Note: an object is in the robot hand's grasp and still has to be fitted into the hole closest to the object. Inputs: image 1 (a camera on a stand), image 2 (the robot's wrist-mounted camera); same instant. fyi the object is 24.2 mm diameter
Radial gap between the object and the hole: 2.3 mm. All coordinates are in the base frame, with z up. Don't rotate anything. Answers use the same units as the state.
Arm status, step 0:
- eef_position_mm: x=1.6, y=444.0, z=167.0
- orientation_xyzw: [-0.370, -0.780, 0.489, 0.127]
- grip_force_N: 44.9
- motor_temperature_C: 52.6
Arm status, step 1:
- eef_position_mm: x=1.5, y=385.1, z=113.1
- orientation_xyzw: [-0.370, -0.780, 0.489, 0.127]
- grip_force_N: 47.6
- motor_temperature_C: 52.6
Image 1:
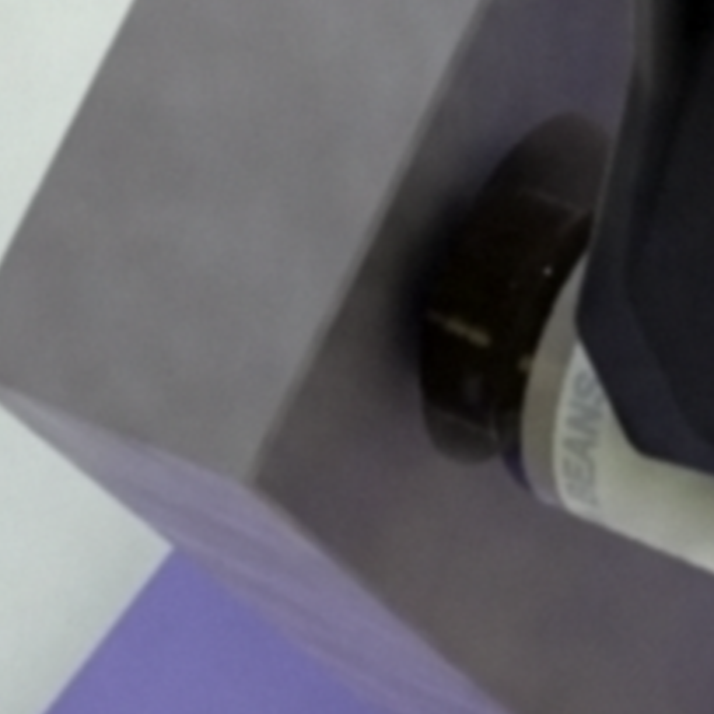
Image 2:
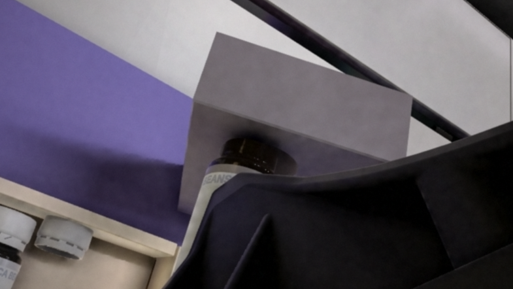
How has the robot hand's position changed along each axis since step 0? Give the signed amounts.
x=-0.1, y=-58.9, z=-53.9

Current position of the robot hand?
x=1.5, y=385.1, z=113.1

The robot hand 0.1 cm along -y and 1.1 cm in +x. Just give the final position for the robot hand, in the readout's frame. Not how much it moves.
x=12.5, y=384.1, z=113.1
